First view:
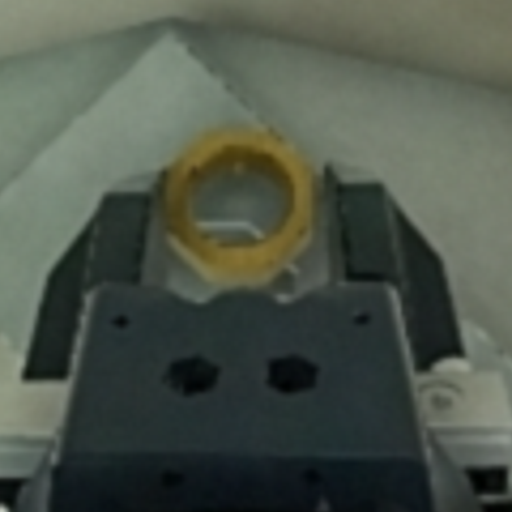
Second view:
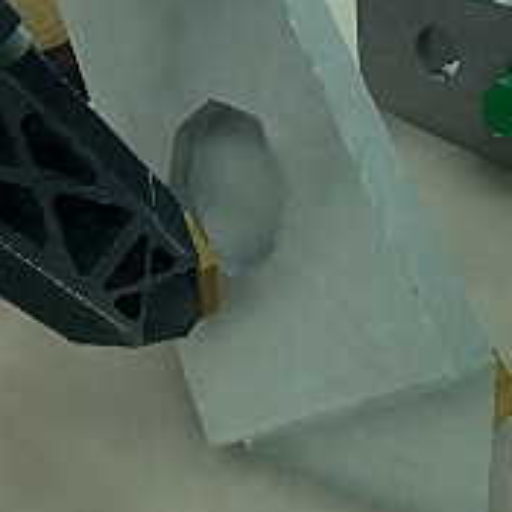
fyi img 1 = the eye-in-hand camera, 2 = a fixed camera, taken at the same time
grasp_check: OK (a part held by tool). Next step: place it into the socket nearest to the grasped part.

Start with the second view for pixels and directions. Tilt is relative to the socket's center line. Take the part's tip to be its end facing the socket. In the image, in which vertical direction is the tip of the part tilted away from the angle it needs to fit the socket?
Up
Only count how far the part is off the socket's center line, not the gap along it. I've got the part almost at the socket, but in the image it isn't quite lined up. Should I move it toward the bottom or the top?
top
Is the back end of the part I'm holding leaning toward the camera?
No.
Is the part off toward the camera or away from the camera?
away from the camera
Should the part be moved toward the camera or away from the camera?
toward the camera
